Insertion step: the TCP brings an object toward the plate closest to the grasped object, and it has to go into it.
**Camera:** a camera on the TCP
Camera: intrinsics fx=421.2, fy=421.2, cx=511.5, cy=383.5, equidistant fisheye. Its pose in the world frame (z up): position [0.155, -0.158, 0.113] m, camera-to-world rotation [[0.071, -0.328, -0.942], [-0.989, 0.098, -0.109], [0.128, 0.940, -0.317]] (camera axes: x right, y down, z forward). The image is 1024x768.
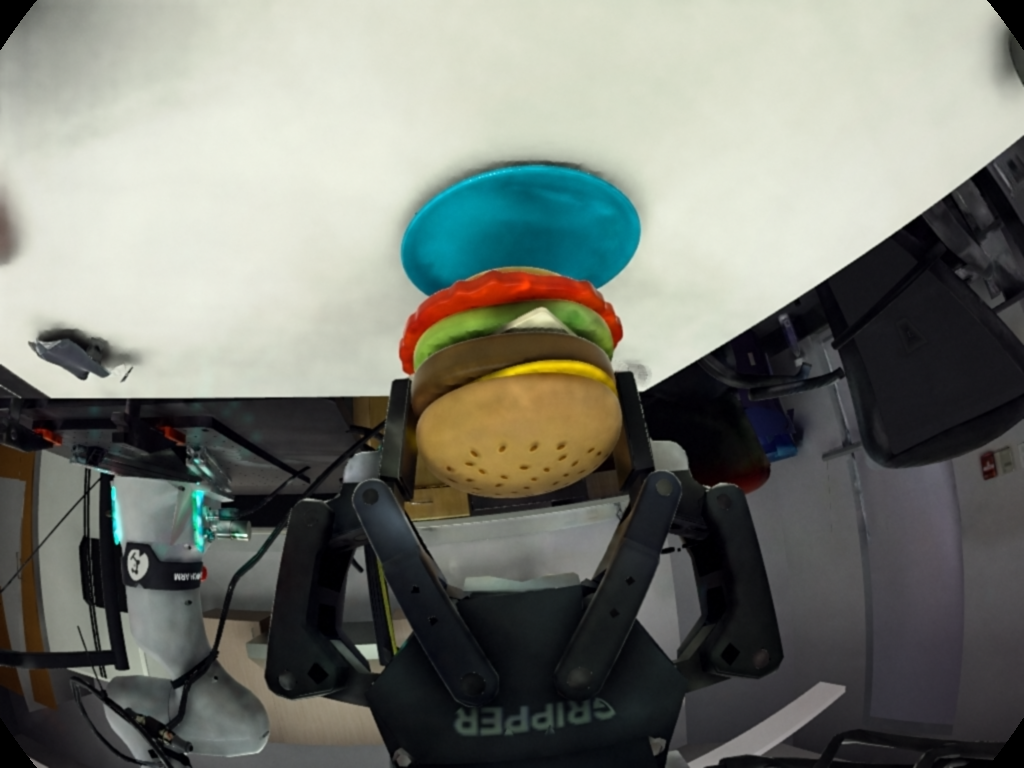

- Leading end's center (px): (507, 320)
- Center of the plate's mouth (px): (522, 255)
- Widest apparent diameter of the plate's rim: 229 px
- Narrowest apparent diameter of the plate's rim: 135 px
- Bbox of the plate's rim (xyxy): [406, 172, 632, 310]
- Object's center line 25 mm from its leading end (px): (516, 376)
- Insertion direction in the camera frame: [-0.13, -0.94, 0.32]
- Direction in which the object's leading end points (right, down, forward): [-0.12, -0.87, 0.48]
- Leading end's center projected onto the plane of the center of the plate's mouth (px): (499, 258)
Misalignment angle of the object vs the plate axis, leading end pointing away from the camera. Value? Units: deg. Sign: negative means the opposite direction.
9.9
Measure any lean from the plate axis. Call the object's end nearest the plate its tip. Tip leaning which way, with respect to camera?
Away from the camera.
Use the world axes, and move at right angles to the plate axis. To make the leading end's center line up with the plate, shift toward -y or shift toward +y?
-y
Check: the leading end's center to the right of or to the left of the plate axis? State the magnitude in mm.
9.6 mm left
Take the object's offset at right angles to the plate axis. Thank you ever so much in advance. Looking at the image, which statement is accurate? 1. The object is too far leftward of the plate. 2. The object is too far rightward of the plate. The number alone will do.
1
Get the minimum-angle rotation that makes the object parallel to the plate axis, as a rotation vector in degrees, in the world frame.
[1, -10, 0]
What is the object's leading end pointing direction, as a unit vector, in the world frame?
[-0.17, -0.01, -0.98]
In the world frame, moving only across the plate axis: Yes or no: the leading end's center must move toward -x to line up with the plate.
No
